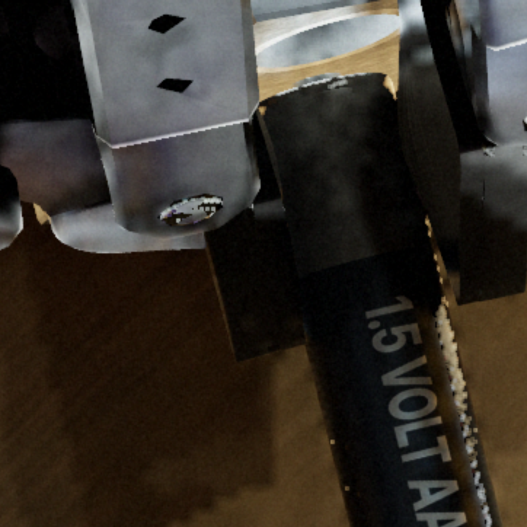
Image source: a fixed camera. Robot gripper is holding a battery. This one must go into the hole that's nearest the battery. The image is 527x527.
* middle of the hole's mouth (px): (327, 41)
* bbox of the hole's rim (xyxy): [252, 14, 402, 67]
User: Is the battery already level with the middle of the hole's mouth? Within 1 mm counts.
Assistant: no
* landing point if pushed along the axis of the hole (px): (306, 48)
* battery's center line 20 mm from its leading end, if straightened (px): (369, 280)
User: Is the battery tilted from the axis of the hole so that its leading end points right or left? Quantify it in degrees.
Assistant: right, 1°
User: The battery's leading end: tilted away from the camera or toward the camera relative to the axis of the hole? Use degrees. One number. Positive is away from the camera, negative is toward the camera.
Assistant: -3
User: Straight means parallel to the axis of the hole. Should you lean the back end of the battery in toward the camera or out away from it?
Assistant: toward
